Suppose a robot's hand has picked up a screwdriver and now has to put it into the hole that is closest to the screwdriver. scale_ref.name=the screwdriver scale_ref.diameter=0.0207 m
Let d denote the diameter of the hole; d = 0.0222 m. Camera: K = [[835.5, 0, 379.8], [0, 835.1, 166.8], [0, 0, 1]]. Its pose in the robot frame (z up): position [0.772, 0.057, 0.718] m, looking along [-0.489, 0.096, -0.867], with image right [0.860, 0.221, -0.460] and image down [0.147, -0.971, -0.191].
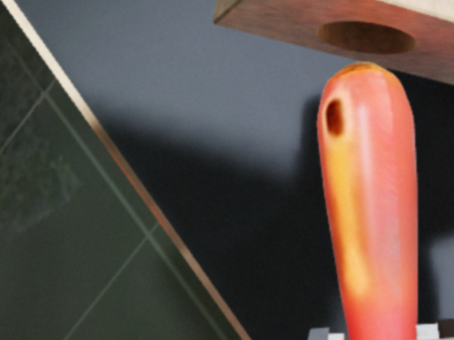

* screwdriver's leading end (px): (360, 68)
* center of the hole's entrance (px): (366, 38)
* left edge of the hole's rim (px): (315, 32)
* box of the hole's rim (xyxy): [316, 21, 416, 54]
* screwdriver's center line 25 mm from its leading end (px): (369, 177)
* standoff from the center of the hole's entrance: 7 mm
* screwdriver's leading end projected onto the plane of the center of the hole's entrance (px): (364, 39)
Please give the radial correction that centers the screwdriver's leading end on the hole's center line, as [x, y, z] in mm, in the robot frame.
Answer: [0.7, 0.1, 0.3]
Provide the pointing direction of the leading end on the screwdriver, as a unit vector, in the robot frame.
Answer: [-0.35, 0.94, -0.02]
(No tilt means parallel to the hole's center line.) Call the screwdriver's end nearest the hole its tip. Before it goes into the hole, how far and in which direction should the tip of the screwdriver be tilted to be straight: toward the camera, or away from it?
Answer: 8° toward the camera
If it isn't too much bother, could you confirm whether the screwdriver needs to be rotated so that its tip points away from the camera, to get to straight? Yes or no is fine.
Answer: No
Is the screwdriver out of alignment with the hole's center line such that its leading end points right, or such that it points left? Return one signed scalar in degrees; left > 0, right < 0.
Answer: +11
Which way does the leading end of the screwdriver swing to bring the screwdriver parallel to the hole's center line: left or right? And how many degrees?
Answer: 11° right
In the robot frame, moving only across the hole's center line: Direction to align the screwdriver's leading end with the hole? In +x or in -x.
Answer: +x
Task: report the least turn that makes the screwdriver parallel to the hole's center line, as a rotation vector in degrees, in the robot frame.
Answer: [1, 0, -14]
